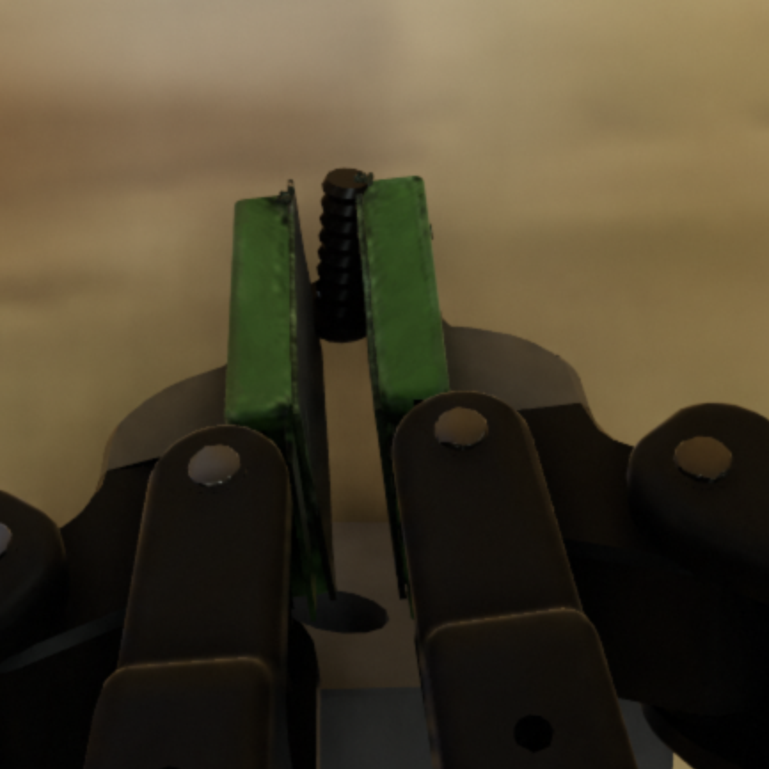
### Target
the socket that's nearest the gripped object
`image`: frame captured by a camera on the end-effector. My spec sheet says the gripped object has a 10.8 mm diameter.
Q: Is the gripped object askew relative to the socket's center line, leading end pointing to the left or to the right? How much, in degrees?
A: 2 degrees right
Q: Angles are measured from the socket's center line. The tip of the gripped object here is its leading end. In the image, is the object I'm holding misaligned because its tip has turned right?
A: Yes
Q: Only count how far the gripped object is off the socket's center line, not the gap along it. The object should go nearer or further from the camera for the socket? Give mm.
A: Further, 8 mm.
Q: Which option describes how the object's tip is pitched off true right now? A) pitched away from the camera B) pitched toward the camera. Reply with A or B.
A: A
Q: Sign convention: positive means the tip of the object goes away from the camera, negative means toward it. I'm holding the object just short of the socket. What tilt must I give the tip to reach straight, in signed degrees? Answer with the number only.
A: -22
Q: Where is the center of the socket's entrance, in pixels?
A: (336, 610)
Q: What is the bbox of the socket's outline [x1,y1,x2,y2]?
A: [284, 589, 388, 633]
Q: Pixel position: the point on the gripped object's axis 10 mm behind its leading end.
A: (343, 252)
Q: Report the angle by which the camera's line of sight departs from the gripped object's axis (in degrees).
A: 57
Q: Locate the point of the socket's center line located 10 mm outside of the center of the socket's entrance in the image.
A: (345, 522)
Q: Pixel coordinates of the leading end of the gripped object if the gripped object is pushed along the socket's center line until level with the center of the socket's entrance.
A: (305, 633)
